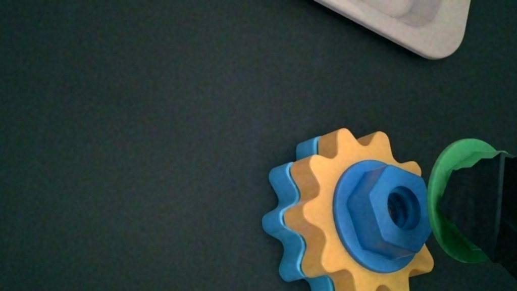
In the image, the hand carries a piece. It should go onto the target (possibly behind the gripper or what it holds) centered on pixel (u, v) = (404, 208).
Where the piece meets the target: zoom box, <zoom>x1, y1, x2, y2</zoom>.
<zoom>257, 31, 517, 291</zoom>
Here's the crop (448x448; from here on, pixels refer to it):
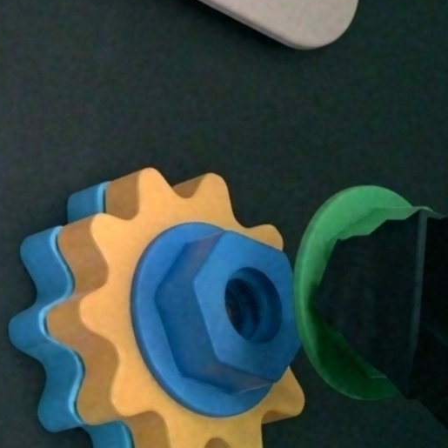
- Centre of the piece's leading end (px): [363, 292]
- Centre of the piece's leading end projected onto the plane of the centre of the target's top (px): [261, 321]

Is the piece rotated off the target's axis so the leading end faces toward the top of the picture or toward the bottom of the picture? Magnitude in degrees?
11.3 deg up
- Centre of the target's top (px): [254, 305]
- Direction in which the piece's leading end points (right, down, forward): [-0.64, 0.04, 0.77]

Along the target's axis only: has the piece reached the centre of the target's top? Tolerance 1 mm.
No

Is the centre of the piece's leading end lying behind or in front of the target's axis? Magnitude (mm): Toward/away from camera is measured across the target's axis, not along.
0.4 mm behind
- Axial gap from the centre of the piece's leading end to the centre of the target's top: 23.6 mm
